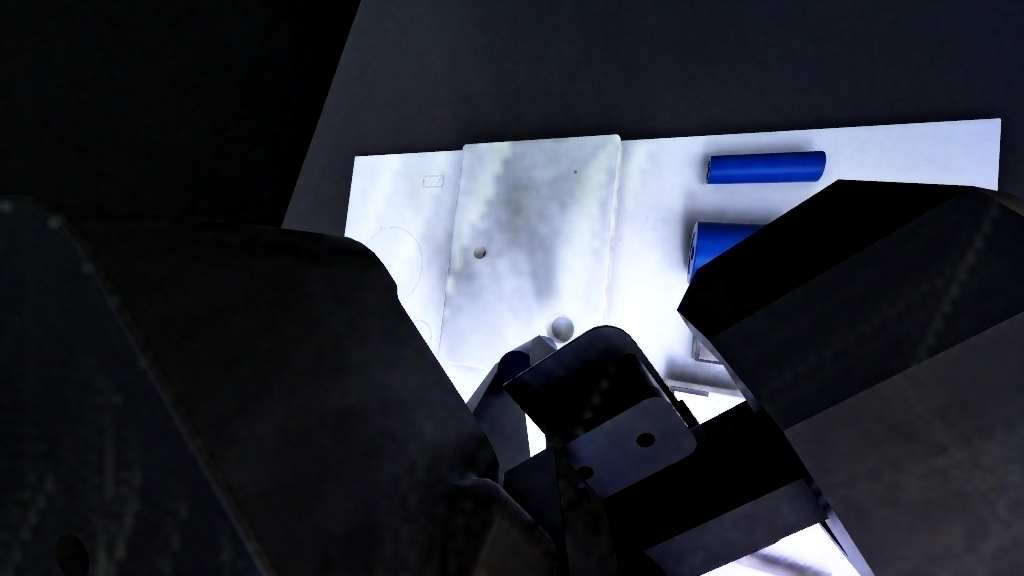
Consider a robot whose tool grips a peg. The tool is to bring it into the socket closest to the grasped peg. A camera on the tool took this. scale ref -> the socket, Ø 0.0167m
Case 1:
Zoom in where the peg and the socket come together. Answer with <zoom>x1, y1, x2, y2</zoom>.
<zoom>490, 300, 600, 410</zoom>
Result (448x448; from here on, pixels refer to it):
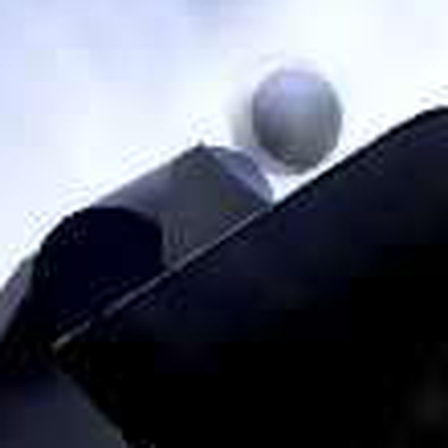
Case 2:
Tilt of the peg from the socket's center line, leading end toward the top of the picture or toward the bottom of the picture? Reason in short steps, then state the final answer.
Leading end at [214, 207]
30 mm back along its center line: [155, 252]
If it were straight, that would be at [138, 231]
The difference has a component of 20.6 px toward the bottom of the picture
At about 9.43 px/mm, that's 20.6 / 9.43 = 2.2 mm
Its tail end leans asin(2.2 / 30) = 4° that way, so its leading end points toward the top of the picture
Answer: Up
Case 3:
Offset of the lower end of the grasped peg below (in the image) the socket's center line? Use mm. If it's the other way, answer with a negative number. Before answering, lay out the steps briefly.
Leading end at [214, 207], socket at [284, 117]
Gap along the axis ≈ 30.4 mm
Pushed straight in, it lands at [270, 190]
Its miss has a component of 72.5 px toward the bottom of the picture
Scale that way ≈ 6.87 px/mm
Offset = 72.5 / 6.87 = 10.6 mm
Answer: 10.6
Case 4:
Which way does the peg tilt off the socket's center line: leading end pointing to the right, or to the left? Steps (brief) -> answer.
Leading end at [214, 207]
30 mm back along its center line: [155, 252]
If it were straight, that would be at [138, 231]
The difference has a component of 16.8 px to the right
At about 8.84 px/mm, that's 16.8 / 8.84 = 1.9 mm
Its tail end leans asin(1.9 / 30) = 4° that way, so its leading end points to the left
Answer: Left
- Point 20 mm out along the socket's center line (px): [250, 121]
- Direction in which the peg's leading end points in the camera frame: [0.29, 0.01, 0.96]
